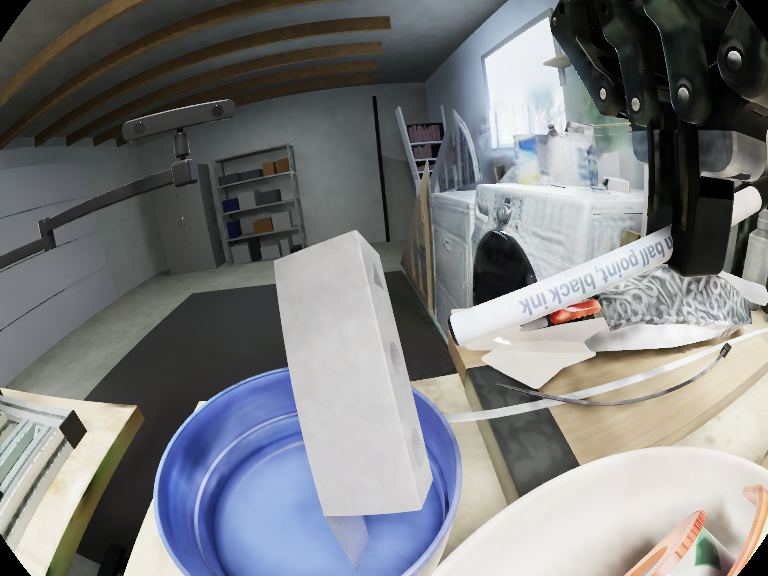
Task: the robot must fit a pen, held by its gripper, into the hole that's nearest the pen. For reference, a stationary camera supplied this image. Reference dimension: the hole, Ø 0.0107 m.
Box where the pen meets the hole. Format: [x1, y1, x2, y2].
[340, 240, 580, 480]
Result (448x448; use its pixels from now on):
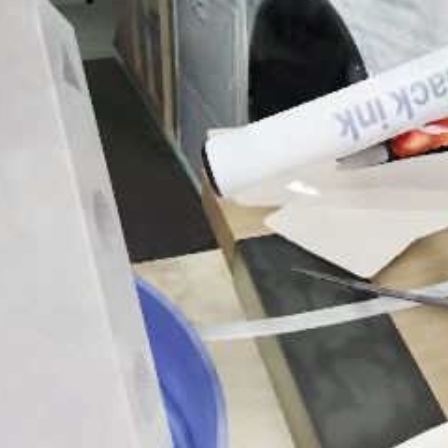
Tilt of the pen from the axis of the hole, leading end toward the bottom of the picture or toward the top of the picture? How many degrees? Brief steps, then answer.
Leading end at [208, 172]
30 mm back along its center line: [412, 94]
If it were straight, that would be at [412, 109]
The difference has a component of 12.8 px toward the top of the picture
At about 7.36 px/mm, that's 12.8 / 7.36 = 1.7 mm
Its back end leans asin(1.7 / 30) = 3° that way, so its leading end points toward the bottom of the picture
So: 3° down
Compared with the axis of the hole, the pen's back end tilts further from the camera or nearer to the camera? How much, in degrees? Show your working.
If it were straight, the pen would be seen about 88° from end-on
It's seen about 82° from end-on
Its back end leans 88 - 82 = 6° nearer to the camera, so its leading end points further from the camera
So: 6° nearer
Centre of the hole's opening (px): [106, 226]
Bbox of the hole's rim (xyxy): [93, 189, 118, 264]
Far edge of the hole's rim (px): [114, 223]
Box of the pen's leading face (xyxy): [197, 143, 219, 201]
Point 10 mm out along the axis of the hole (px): [177, 208]
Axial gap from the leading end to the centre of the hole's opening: 15.3 mm
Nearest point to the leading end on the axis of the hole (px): [215, 198]
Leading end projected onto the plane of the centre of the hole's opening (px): [102, 200]
